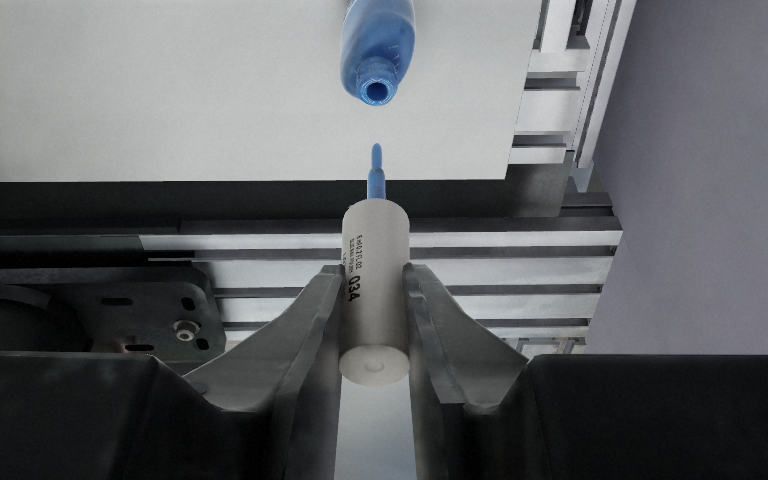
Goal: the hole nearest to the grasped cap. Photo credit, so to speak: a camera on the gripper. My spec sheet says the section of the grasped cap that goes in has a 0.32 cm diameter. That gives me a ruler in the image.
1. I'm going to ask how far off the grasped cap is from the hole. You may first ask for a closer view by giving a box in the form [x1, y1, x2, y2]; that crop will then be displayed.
[270, 40, 450, 220]
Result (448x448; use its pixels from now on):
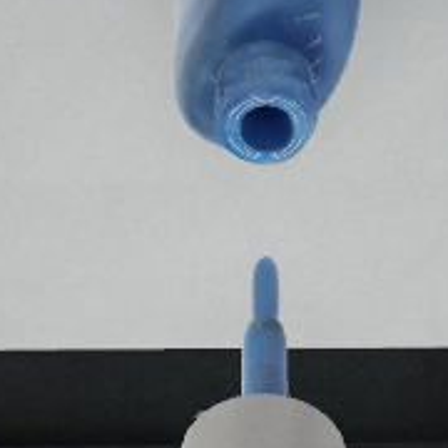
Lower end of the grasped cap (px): (265, 260)
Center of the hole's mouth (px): (266, 129)
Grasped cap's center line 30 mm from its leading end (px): (263, 429)
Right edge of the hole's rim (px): (292, 129)
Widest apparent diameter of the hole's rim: 51 px
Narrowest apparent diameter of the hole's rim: 44 px
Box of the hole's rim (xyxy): [241, 107, 291, 151]
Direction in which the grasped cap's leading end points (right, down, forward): [0.00, -0.68, 0.73]
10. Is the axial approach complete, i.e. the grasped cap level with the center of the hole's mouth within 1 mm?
No
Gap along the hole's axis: 18.5 mm
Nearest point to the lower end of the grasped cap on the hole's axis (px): (266, 219)
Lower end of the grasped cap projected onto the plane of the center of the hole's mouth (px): (265, 170)
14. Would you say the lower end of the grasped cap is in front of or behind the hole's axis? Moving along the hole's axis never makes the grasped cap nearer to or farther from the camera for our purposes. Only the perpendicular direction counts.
Behind
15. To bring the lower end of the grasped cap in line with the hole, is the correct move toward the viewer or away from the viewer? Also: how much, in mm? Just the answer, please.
Toward, 5.9 mm
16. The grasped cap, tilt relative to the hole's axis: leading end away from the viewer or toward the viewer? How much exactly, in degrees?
Away, 2.3°
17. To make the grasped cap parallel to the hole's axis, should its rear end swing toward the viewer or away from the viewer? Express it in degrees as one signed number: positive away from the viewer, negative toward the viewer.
2.3
